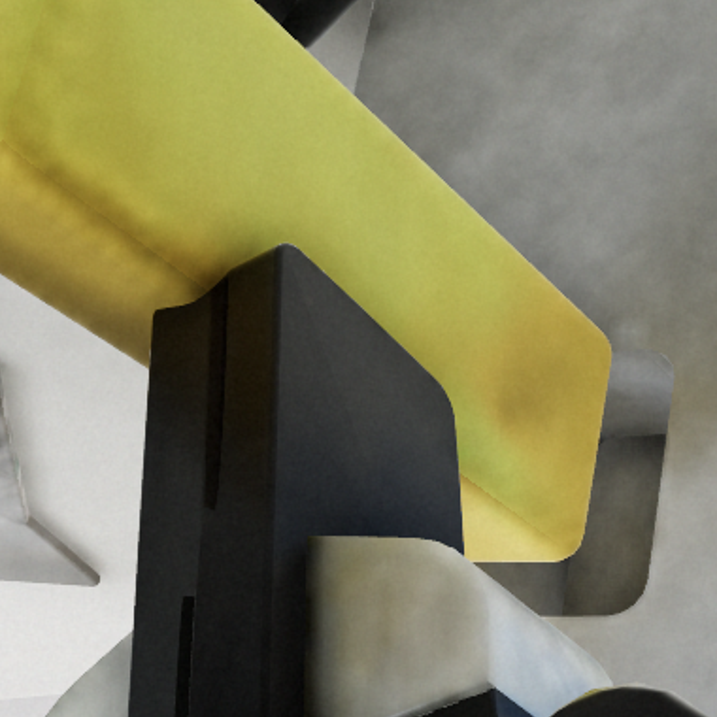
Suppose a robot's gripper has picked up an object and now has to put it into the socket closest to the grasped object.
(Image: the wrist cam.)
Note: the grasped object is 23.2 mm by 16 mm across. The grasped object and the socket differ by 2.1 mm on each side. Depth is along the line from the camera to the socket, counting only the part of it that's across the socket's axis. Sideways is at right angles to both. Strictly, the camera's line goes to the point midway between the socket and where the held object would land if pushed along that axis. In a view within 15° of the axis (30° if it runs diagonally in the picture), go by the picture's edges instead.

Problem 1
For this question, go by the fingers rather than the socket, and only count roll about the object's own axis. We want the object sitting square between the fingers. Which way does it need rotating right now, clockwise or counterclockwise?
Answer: It needs rotating counterclockwise, by 19.5°.

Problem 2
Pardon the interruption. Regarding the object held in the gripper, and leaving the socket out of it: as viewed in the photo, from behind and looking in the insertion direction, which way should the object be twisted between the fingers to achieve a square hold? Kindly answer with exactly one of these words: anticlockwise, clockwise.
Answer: anticlockwise

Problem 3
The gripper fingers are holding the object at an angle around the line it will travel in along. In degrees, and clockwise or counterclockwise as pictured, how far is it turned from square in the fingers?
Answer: 19.5 degrees, clockwise
